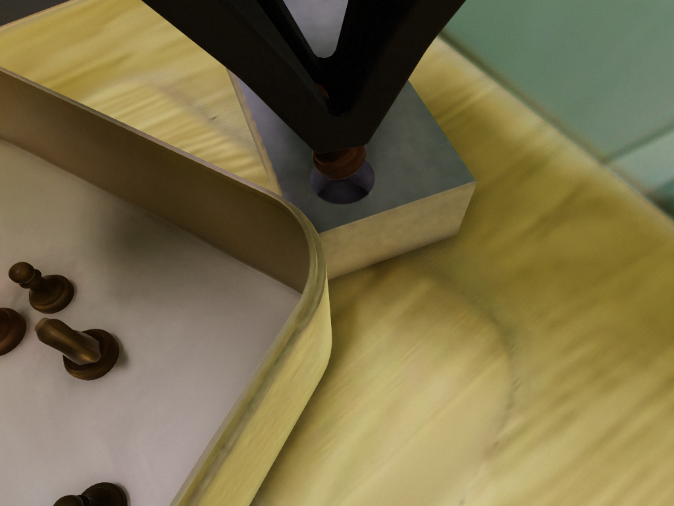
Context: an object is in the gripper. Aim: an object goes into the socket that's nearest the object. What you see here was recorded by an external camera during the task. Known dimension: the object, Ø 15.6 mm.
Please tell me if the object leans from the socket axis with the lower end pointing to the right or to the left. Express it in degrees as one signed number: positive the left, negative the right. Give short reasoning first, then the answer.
Lower end at (341, 157)
10 mm back along its center line: (328, 135)
If it were straight, that would be at (340, 132)
The difference has a component of 11.9 px to the left
At about 3.72 px/mm, that's 11.9 / 3.72 = 3.2 mm
Its top leans asin(3.2 / 10) = 19° that way, so its lower end points to the right
Answer: -19

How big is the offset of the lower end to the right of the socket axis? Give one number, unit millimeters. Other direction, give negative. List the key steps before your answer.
Lower end at (341, 157), socket at (342, 177)
Gap along the axis ≈ 8.0 mm
Pushed straight in, it lands at (342, 175)
Its miss has a component of 0.1 px to the left
Scale that way ≈ 3.3 px/mm
Offset = 0.1 / 3.3 = 0.0 mm
Answer: 0.0

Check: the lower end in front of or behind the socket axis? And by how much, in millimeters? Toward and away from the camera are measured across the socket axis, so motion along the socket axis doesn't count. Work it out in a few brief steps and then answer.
Lower end at (341, 157), socket at (342, 177)
Gap along the axis ≈ 8.0 mm
Pushed straight in, it lands at (342, 175)
Its miss has a component of 2.1 px away from the viewer
Scale that way ≈ 2.61 px/mm
Offset = 2.1 / 2.61 = 0.8 mm
Answer: behind, 0.8 mm

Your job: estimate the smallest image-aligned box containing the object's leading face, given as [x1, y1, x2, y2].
[316, 135, 367, 180]

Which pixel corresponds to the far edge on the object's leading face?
(340, 137)

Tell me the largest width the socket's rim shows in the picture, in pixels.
65 px

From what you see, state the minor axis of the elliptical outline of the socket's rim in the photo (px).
51 px

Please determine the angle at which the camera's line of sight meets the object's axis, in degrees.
42°

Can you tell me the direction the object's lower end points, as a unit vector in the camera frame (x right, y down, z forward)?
[0.35, 0.41, 0.84]

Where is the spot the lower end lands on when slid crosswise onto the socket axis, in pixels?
(341, 160)
